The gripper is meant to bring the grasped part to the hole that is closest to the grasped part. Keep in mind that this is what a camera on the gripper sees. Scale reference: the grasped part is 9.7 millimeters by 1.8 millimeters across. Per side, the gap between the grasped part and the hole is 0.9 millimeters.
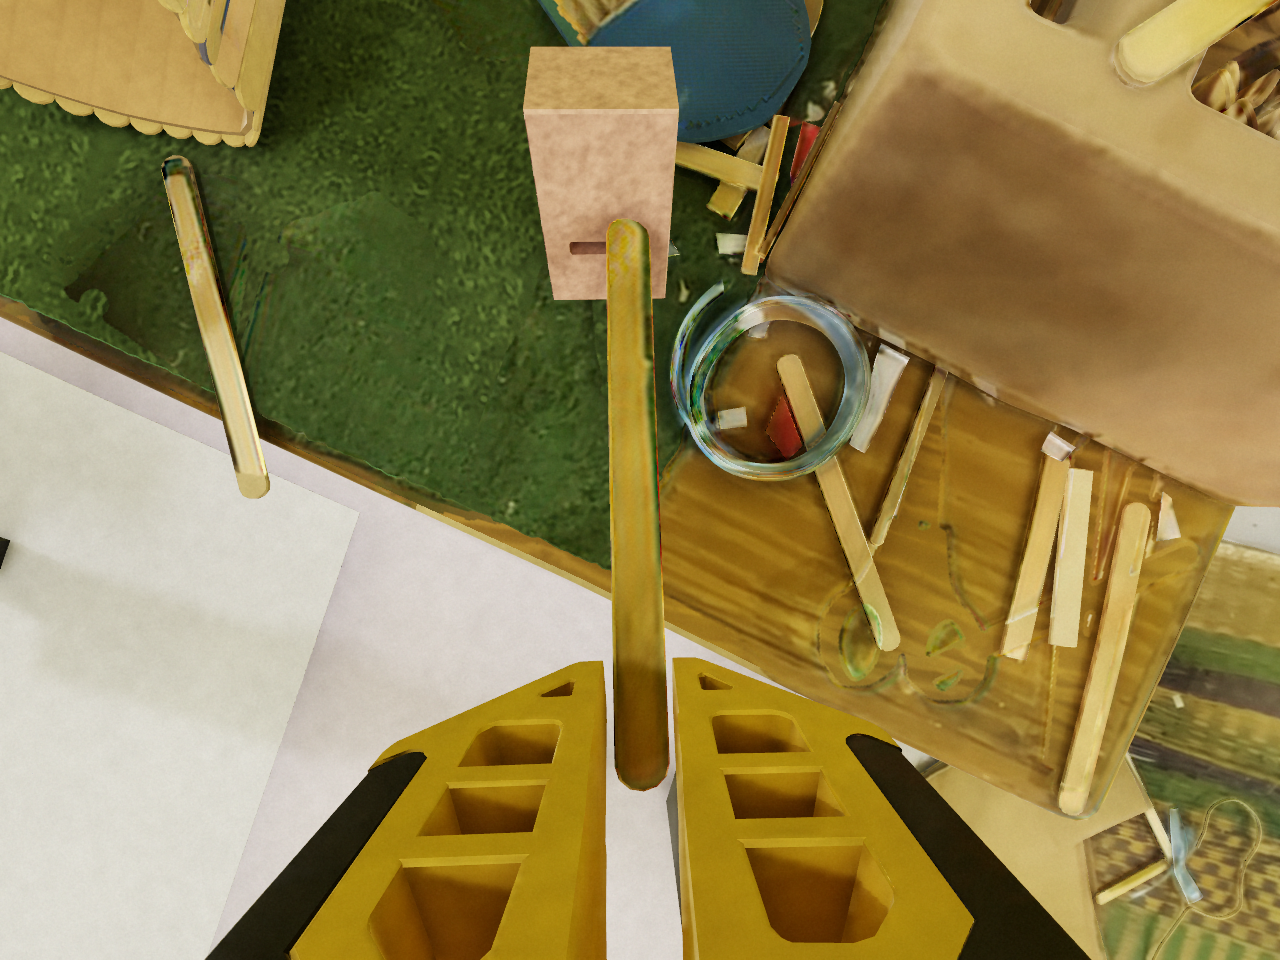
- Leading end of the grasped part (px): (627, 220)
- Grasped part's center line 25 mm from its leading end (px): (630, 322)
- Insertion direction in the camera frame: [-0.04, -0.88, 0.48]
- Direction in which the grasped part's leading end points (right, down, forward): [-0.03, -0.97, 0.23]
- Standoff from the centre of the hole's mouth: 2.8 mm
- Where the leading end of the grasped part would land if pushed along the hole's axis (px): (627, 212)
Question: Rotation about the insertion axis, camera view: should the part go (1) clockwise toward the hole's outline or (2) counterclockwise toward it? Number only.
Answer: 2
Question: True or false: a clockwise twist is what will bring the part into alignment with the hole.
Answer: False
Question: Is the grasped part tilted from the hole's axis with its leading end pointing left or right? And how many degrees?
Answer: 0°
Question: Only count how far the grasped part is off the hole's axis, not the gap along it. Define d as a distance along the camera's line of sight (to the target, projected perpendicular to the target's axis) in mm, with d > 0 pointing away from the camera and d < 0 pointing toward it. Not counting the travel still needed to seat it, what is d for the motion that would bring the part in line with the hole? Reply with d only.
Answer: 9.3
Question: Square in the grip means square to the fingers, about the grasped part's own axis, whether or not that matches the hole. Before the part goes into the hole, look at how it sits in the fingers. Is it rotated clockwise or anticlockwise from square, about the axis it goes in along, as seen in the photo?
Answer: It's rotated clockwise from square.
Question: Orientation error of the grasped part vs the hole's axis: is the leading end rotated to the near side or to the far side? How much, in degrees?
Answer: 16° to the near side
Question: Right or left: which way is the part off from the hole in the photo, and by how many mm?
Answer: Right, 7.9 mm
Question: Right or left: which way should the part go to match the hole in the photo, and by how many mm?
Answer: Left, 7.9 mm
